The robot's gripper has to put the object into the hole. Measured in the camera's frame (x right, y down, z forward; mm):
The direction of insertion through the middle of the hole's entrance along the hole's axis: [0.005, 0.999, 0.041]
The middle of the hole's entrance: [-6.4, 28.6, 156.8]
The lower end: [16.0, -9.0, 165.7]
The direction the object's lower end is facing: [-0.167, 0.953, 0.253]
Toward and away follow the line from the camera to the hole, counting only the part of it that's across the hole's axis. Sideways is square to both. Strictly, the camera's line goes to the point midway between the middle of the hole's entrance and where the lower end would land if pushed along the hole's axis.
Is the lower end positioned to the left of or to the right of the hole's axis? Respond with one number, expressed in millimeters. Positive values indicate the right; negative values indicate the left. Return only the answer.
22.3
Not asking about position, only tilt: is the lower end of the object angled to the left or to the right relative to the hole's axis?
left
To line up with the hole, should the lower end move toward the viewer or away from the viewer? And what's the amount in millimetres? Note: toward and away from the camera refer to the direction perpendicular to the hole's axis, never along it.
toward, 11.1 mm
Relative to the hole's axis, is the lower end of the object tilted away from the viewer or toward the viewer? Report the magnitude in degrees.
away, 12°
